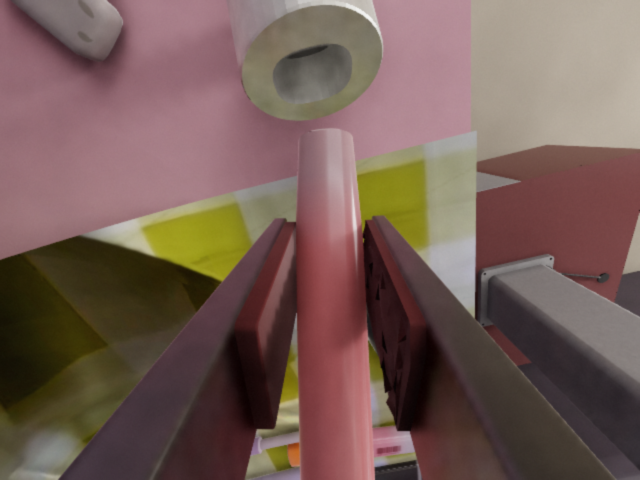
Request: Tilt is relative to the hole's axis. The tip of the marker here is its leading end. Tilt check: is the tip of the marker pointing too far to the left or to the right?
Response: right
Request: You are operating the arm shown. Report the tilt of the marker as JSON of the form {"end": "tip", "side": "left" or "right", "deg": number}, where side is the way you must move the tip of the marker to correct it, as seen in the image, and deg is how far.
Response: {"end": "tip", "side": "left", "deg": 10}
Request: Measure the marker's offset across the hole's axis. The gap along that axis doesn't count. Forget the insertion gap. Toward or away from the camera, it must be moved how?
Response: Toward the camera
